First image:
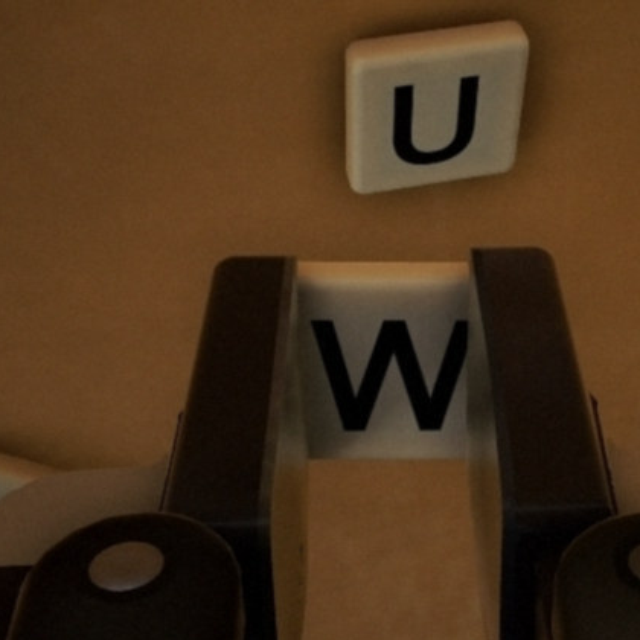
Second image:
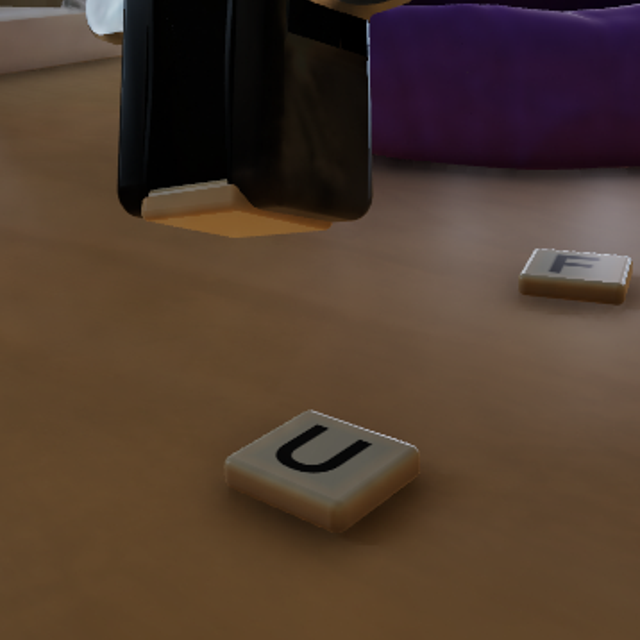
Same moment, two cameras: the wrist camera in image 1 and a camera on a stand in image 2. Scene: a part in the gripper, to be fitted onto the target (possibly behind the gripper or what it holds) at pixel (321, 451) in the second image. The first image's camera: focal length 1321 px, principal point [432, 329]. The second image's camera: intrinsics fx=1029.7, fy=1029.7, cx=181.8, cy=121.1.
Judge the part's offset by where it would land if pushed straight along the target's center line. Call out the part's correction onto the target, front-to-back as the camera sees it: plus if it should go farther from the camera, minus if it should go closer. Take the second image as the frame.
-7.7 mm
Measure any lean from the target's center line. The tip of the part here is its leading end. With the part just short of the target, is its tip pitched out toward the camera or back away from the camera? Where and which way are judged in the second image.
Out toward the camera
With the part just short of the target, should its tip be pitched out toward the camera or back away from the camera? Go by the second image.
Back away from the camera
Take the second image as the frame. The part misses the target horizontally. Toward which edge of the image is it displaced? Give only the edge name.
left
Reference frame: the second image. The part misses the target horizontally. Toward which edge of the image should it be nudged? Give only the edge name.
right
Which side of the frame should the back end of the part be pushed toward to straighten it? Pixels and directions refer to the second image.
Left
